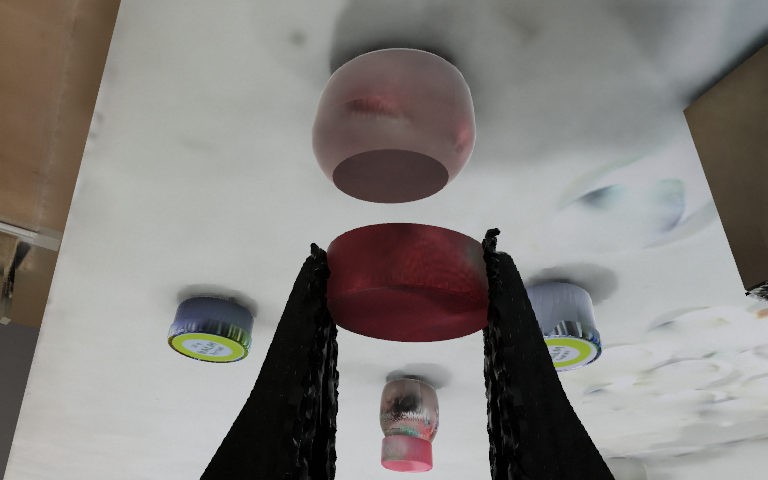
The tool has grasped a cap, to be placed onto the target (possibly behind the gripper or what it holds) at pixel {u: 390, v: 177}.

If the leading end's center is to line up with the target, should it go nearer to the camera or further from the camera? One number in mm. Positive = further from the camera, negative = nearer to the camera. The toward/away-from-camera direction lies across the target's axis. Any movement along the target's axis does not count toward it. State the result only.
2.4
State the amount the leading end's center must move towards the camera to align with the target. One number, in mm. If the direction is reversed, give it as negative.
-2.4
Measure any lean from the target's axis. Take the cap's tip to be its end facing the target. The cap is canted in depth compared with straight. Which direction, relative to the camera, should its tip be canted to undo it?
Away from the camera
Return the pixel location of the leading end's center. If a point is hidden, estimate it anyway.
[407, 258]
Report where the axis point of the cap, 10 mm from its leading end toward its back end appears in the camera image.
[406, 301]
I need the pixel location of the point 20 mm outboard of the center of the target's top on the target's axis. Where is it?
[387, 247]
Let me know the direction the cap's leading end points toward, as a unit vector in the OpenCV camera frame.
[0.05, -0.87, 0.49]
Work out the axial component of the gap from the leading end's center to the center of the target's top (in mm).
24.1 mm
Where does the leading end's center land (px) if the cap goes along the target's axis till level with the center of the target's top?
[410, 171]
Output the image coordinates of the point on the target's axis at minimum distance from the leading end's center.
[386, 263]
